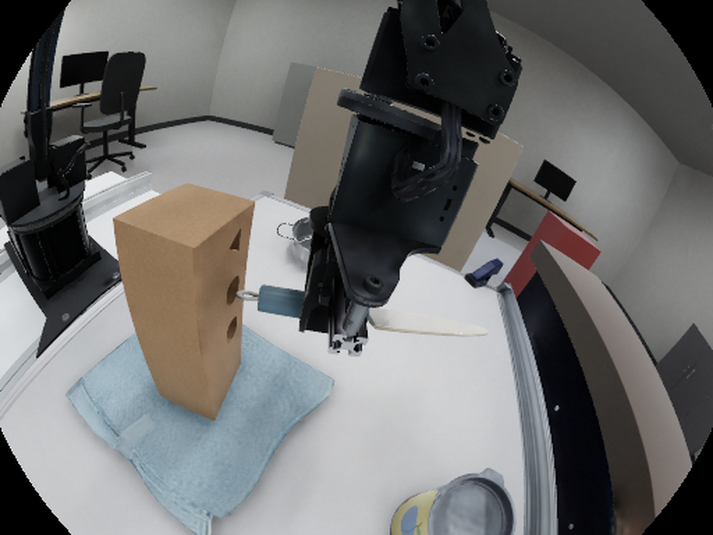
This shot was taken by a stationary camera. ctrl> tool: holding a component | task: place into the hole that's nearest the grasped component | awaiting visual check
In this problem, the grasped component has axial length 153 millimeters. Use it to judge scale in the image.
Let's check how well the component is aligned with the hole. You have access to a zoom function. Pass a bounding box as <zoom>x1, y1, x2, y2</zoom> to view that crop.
<zoom>200, 240, 340, 380</zoom>
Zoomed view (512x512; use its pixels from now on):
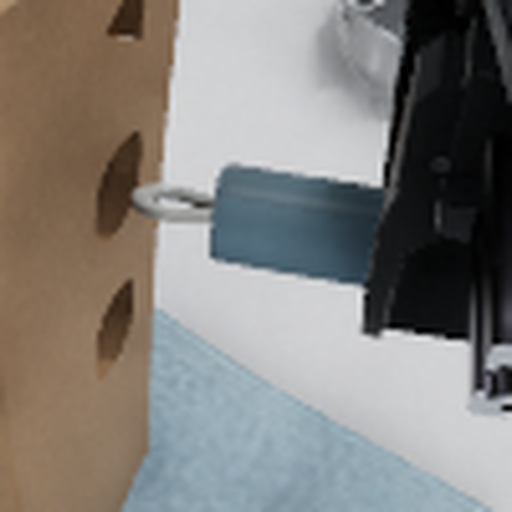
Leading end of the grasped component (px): [131, 195]
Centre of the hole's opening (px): [118, 189]
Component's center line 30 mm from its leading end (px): [335, 233]
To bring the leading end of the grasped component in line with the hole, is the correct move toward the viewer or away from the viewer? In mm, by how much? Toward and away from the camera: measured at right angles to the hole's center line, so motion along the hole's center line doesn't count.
Can't tell exactly from this view: probably between 6.0 mm toward and 5.0 mm away. A closer look or another angle would help.
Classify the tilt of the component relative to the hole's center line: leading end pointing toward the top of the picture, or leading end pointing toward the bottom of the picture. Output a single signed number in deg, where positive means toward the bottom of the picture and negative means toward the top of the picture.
8
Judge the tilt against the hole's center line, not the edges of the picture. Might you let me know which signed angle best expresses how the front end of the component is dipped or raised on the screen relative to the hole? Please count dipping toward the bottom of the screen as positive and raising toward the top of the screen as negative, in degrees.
+8°
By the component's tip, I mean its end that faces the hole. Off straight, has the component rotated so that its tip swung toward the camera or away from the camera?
Toward the camera
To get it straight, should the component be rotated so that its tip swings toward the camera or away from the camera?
Away from the camera
